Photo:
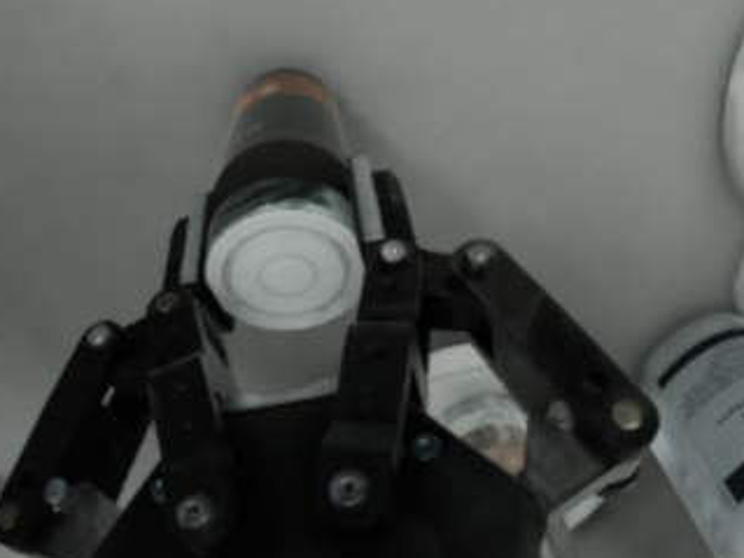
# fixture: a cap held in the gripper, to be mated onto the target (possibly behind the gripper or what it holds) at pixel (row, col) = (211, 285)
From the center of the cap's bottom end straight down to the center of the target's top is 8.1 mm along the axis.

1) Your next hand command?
Swing the cap's tail end 13° toward the viewer, pivoting on its leading end. Move the cap 4.8 mm toward the viewer. Then guide it straight on.
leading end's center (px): [285, 241]
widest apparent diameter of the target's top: 148 px
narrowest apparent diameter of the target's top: 134 px
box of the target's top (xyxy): [211, 140, 359, 274]
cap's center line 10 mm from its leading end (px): [287, 268]
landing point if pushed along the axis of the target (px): [285, 227]
